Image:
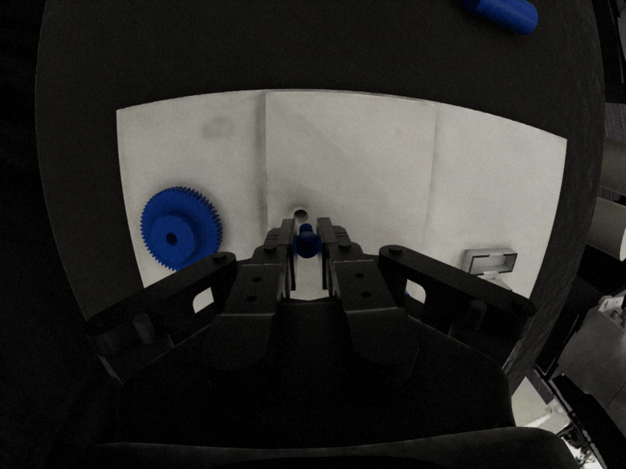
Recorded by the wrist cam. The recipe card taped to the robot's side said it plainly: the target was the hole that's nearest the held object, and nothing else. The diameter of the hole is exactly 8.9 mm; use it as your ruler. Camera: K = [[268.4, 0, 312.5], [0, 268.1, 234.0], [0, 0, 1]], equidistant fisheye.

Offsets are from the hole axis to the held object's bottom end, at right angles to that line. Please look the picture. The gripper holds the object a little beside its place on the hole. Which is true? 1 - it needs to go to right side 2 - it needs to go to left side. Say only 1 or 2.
2

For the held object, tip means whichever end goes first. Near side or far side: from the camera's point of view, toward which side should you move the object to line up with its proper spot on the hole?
Near side

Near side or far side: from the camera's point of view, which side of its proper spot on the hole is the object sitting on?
Far side
